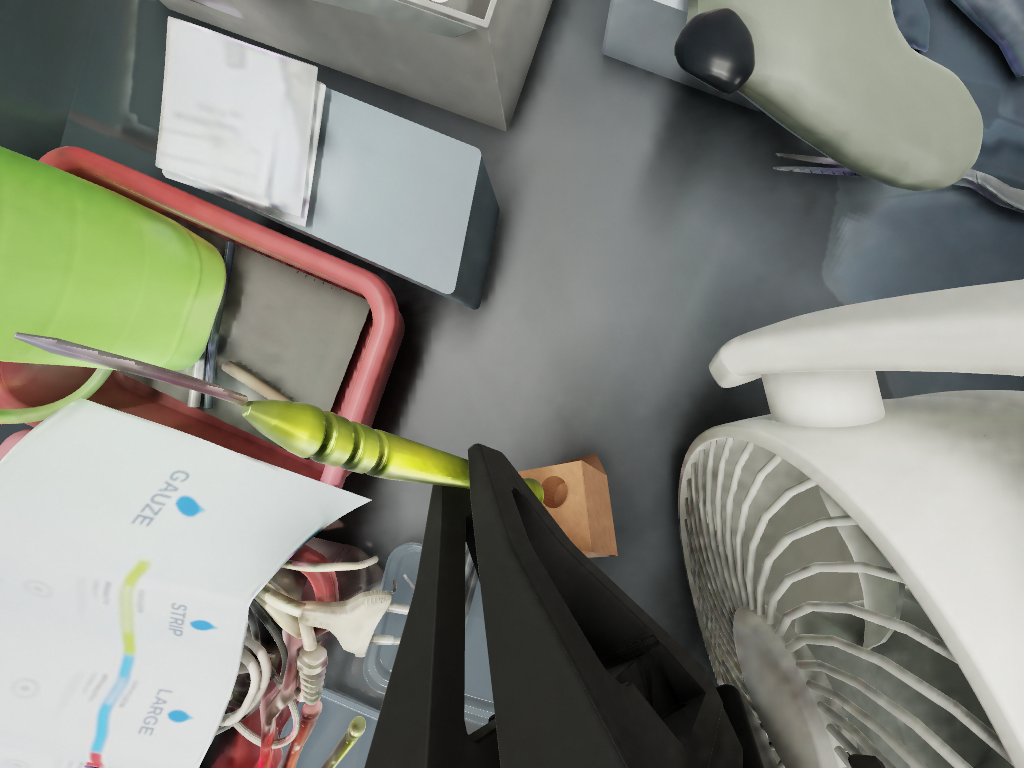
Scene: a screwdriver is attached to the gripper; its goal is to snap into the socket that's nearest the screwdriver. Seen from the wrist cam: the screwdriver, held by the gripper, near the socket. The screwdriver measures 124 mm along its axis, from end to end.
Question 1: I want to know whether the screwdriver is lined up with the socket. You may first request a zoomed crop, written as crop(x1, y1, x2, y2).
crop(520, 450, 620, 550)
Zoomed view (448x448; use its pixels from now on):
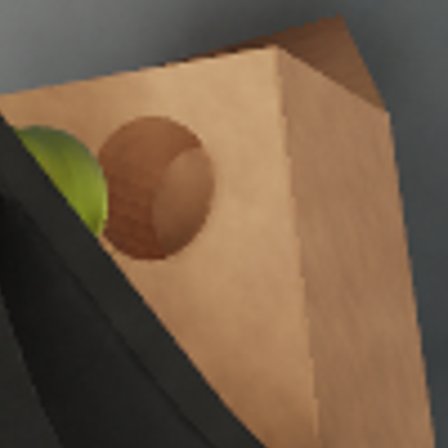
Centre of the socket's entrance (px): (149, 187)
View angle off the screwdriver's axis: 29°
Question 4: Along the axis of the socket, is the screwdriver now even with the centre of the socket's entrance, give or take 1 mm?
No
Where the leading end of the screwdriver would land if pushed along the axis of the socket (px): (119, 227)
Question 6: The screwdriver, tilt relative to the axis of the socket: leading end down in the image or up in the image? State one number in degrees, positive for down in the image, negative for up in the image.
-2
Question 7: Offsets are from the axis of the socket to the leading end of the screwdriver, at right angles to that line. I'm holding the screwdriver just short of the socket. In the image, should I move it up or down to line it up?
up
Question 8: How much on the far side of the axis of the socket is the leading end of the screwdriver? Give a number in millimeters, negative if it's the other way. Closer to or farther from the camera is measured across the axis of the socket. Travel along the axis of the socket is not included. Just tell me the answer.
1.6
